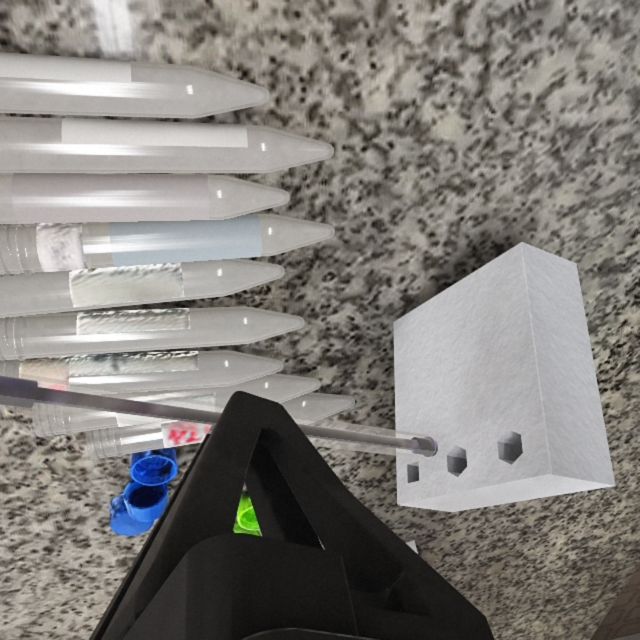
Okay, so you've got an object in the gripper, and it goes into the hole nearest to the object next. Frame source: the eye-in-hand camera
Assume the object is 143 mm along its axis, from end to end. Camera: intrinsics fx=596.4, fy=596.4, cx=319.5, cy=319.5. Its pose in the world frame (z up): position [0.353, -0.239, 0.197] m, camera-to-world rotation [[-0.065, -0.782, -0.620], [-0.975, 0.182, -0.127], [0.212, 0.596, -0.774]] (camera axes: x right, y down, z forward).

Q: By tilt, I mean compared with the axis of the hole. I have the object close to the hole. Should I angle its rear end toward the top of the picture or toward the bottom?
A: Top

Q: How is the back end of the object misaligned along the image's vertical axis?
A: Tilted down

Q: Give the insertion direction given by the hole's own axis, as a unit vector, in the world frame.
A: [-0.50, -0.87, 0.00]

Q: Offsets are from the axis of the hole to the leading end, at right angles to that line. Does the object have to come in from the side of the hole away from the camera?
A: No

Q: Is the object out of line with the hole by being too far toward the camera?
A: Yes

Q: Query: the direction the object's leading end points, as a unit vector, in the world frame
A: [-0.57, -0.81, -0.15]

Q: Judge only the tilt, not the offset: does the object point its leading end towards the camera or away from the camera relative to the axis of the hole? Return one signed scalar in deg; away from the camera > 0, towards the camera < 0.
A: +9.7

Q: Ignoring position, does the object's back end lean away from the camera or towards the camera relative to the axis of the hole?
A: Towards
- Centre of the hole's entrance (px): [456, 460]
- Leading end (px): [431, 447]
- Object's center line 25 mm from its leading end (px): [376, 440]
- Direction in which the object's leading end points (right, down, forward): [0.79, 0.21, 0.57]
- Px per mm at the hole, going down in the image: 2.9
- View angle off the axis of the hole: 50.0°
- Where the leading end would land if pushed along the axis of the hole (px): [463, 453]
